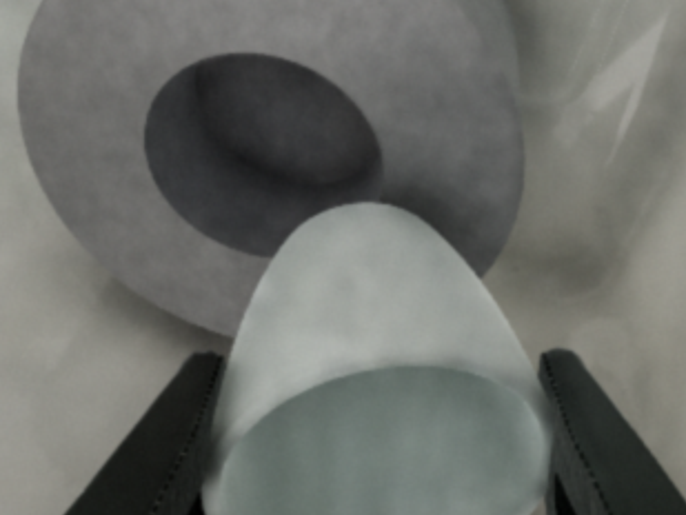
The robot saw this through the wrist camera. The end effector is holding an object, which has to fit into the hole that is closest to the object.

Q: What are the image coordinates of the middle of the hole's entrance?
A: (262,163)
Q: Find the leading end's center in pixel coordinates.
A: (359,264)
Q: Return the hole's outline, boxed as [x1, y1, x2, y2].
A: [144, 52, 382, 258]
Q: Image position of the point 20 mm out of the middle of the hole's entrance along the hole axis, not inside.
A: (220,243)
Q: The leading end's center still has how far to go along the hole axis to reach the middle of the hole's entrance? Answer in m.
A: 0.005 m
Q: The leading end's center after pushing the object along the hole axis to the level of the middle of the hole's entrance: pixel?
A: (363,245)
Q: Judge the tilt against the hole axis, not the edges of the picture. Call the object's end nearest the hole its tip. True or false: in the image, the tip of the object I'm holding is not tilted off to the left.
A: False
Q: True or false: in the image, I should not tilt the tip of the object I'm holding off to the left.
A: True
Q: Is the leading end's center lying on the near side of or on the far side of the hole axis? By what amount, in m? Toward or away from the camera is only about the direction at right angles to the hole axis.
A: 0.009 m to the far side
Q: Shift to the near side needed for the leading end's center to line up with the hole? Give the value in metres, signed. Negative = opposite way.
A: 0.009
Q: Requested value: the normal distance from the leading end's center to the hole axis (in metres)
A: 0.024
